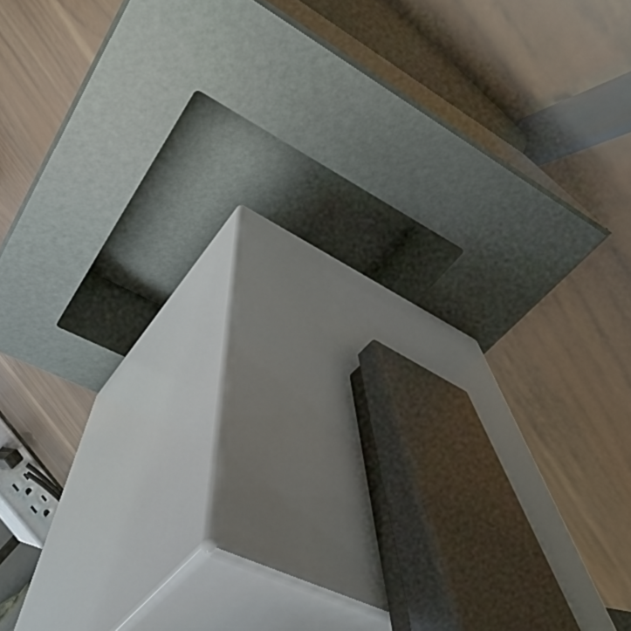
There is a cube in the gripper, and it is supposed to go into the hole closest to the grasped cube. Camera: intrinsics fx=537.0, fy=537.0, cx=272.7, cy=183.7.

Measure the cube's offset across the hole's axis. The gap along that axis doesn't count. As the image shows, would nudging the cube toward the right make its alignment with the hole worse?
Yes
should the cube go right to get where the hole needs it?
no
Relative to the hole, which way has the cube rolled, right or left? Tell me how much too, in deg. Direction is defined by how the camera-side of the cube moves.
right, 1°
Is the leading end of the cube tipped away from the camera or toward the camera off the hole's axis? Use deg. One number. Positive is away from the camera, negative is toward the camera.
-1
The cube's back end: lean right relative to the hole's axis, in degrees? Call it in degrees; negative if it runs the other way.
0
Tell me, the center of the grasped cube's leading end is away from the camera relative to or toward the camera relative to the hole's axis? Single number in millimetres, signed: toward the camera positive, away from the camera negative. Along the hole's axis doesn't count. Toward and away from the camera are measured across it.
-22.1
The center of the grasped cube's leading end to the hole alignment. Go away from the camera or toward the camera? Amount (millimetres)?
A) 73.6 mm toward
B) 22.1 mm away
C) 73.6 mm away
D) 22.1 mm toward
D
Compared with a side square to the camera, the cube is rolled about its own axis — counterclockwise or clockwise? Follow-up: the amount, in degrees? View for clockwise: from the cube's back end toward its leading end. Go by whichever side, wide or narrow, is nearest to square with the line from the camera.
clockwise, 36°
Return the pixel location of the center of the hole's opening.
(253, 289)
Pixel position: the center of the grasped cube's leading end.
(281, 368)
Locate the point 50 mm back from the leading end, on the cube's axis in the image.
(288, 613)
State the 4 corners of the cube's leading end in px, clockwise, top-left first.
(239, 201), (477, 339), (311, 488), (96, 395)
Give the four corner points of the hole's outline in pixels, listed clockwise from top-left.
(196, 88), (465, 250), (294, 432), (55, 325)
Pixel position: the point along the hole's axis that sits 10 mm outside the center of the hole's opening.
(252, 319)
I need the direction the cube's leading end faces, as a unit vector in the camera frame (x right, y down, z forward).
[-0.01, -0.46, 0.89]
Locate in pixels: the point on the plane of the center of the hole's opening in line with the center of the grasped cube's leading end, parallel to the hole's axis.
(281, 364)
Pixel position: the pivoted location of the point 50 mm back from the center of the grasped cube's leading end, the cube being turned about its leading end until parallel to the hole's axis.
(289, 609)
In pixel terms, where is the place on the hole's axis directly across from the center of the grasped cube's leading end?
(253, 292)
